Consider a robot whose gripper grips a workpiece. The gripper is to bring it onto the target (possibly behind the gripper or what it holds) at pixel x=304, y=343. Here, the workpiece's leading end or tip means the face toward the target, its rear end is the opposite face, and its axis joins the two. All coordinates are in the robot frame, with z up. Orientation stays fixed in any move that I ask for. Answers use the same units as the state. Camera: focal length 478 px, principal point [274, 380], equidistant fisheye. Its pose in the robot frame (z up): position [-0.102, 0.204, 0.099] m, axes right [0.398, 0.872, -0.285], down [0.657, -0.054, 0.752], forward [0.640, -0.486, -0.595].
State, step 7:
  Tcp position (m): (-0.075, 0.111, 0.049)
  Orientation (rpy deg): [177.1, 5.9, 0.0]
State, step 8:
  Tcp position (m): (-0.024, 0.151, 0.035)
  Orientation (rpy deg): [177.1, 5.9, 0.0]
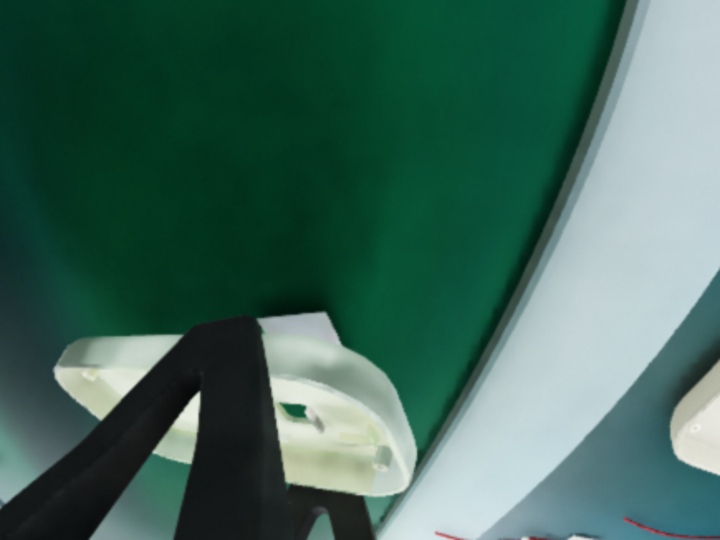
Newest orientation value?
[177.1, 5.9, 0.0]
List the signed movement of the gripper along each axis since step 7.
(0.051, 0.040, -0.014)
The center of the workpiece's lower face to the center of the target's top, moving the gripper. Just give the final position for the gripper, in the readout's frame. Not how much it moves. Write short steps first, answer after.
Now at (-0.024, 0.151, 0.035)
Move by (0.011, 0.011, -0.028)
x: -0.024 + 0.011 = -0.013
y: 0.151 + 0.011 = 0.162
z: 0.035 - 0.028 = 0.007
Answer: (-0.013, 0.162, 0.007)
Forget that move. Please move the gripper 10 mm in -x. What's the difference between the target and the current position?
(-0.010, 0.000, 0.000)
